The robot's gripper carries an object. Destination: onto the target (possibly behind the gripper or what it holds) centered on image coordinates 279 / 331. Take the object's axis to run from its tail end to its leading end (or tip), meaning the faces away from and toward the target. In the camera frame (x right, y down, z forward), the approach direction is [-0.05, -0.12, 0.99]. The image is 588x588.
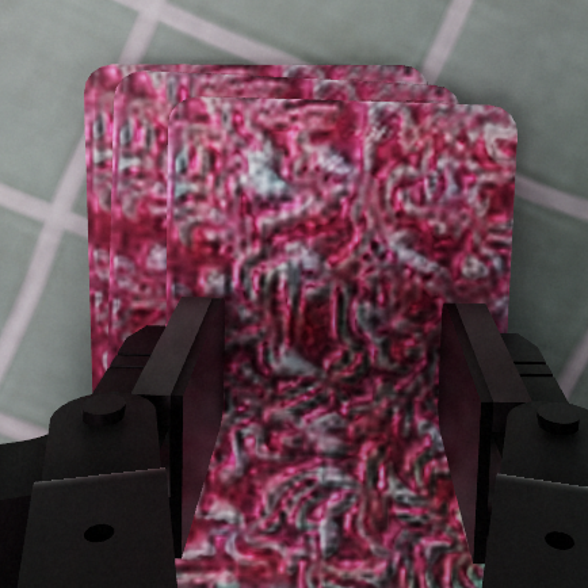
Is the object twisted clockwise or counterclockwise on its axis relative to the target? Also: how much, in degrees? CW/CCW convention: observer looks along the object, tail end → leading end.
Counterclockwise, 2°

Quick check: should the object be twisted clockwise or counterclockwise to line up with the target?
clockwise

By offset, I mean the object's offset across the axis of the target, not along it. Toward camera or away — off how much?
3 mm away from the camera.

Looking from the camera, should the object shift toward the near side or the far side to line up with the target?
Near side

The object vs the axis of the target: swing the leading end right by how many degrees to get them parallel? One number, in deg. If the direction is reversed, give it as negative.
0

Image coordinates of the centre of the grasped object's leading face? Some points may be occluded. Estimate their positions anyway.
(273, 353)

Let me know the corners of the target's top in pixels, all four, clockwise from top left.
(115, 67), (466, 86), (429, 573), (100, 565)

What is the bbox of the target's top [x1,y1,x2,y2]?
[100, 67, 466, 573]

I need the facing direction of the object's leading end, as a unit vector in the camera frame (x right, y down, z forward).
[-0.05, -0.11, 0.99]

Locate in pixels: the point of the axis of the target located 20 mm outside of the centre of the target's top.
(274, 386)

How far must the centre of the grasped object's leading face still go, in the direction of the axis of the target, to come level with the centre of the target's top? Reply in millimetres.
2 mm

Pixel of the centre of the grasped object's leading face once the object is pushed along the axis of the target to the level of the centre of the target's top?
(274, 349)
